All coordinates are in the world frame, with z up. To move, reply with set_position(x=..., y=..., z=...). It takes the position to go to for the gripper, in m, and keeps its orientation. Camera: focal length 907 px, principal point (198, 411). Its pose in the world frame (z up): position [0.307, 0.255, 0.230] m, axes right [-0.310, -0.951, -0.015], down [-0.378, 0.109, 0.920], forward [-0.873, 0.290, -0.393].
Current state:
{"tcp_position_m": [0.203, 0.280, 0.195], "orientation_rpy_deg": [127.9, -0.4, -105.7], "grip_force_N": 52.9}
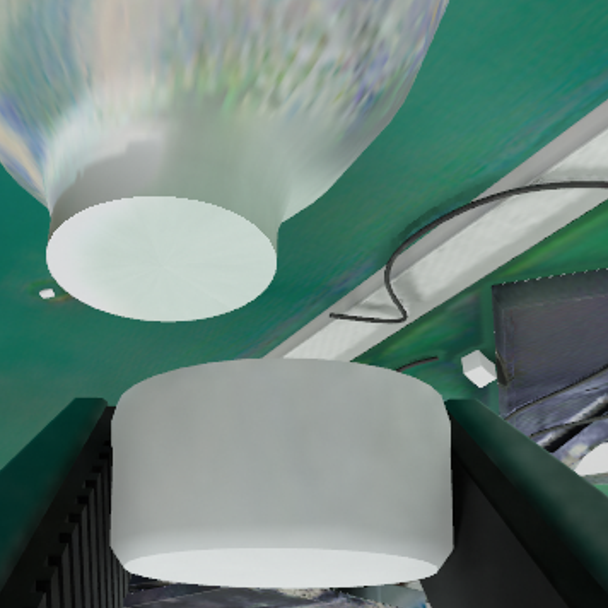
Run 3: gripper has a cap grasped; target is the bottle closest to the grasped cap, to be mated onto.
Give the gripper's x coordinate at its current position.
0.203 m

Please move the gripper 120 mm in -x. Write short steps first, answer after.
Now at [0.203, 0.280, 0.195]
Move by [-0.120, 0.000, 0.000]
x: 0.203 - 0.120 = 0.083
y: 0.280 + 0.000 = 0.280
z: 0.195 + 0.000 = 0.195
Answer: set_position(x=0.083, y=0.280, z=0.195)

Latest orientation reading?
[127.9, -0.4, -105.7]
